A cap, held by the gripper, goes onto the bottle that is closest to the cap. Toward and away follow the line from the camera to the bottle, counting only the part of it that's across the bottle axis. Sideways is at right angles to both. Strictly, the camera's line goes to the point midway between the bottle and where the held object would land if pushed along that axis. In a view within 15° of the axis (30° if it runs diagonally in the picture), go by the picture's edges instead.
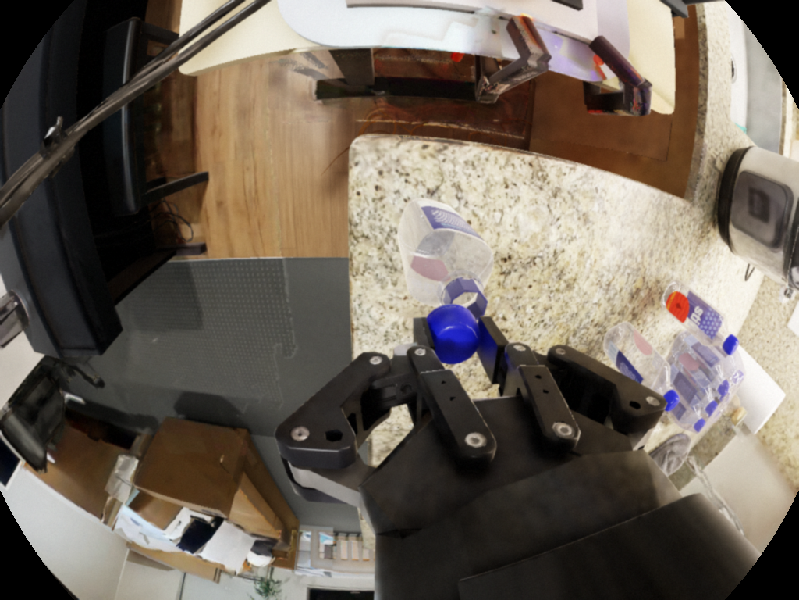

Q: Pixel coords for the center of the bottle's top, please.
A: [468, 307]

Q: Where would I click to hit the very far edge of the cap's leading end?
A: [457, 345]

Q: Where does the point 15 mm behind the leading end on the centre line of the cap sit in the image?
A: [453, 340]

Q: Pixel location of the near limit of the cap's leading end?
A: [439, 304]

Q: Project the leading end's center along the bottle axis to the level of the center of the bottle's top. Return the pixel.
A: [444, 312]

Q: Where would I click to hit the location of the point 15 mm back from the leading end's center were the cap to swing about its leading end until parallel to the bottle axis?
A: [454, 341]
